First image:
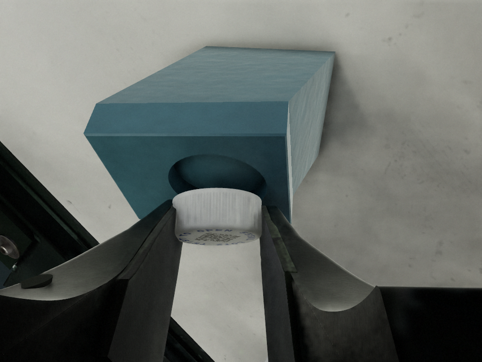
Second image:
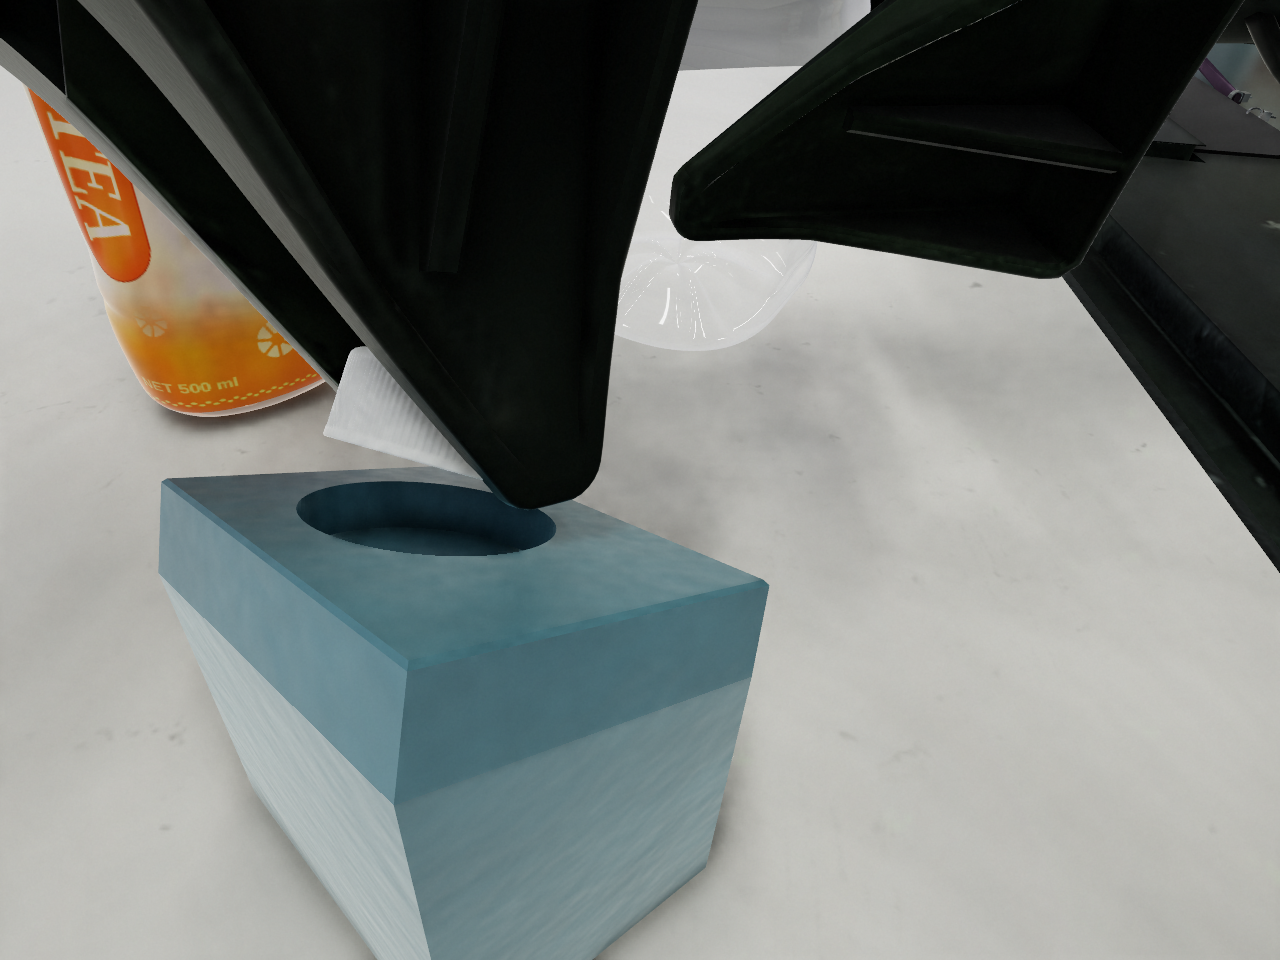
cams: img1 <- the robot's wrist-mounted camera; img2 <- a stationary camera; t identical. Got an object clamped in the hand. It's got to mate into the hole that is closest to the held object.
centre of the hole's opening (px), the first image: (217, 185)
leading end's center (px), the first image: (217, 201)
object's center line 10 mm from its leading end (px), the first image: (217, 230)
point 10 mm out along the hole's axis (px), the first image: (213, 209)
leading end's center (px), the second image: (435, 466)
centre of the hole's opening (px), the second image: (431, 514)
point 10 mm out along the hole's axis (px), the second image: (438, 443)
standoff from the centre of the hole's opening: 7 mm
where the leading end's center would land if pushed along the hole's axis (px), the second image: (430, 512)
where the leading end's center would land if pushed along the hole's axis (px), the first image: (219, 185)

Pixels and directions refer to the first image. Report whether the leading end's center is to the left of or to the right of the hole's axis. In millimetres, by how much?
1 mm right

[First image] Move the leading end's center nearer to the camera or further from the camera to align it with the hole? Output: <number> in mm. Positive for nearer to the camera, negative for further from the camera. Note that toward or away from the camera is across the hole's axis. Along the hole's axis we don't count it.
0

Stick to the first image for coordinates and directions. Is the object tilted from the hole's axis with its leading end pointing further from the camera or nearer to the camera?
nearer

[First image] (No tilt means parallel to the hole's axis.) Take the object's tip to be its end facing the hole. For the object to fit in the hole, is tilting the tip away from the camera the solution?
Yes

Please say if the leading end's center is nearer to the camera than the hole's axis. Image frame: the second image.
no

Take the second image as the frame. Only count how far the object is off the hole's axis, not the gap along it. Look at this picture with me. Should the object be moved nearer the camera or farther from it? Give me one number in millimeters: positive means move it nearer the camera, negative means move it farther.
+1 mm

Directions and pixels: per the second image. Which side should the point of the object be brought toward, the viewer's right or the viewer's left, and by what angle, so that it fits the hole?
The viewer's right, 10°

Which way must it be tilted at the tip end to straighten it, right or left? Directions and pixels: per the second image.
right
